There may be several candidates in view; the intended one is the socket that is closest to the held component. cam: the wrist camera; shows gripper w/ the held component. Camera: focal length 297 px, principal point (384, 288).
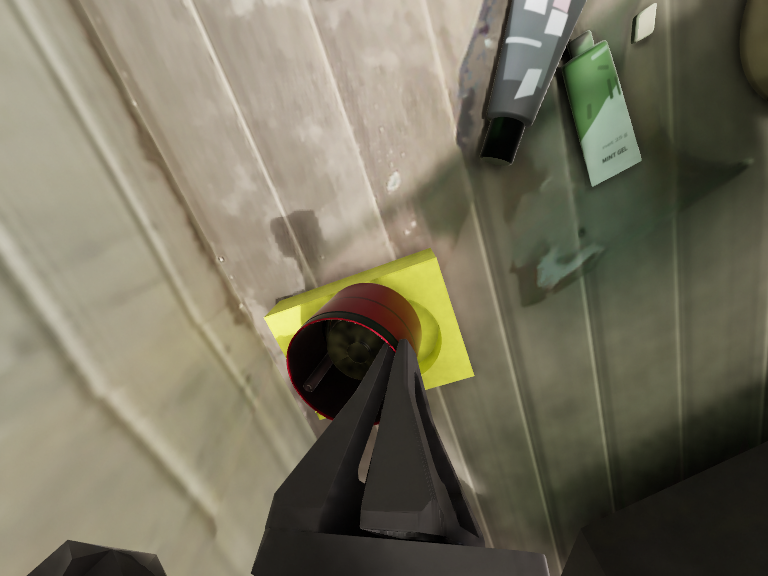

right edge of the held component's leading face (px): (422, 338)

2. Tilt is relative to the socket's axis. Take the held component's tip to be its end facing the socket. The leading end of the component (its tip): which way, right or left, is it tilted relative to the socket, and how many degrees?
Right, 13°

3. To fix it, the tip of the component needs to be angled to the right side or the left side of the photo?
It needs to be angled to the left side.
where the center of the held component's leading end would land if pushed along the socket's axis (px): (373, 322)
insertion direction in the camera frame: [0.03, -0.33, 0.94]

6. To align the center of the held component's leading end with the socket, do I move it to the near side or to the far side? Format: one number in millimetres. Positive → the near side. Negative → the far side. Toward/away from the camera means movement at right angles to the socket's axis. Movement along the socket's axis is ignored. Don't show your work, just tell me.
-14.0
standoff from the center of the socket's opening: 9.4 mm
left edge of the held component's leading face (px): (326, 320)

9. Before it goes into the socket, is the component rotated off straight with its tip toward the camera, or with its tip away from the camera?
It's rotated with its tip toward the camera.

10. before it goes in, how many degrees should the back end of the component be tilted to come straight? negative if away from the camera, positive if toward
+2°
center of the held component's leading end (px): (372, 329)
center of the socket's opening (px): (393, 342)
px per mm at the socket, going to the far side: 1.3
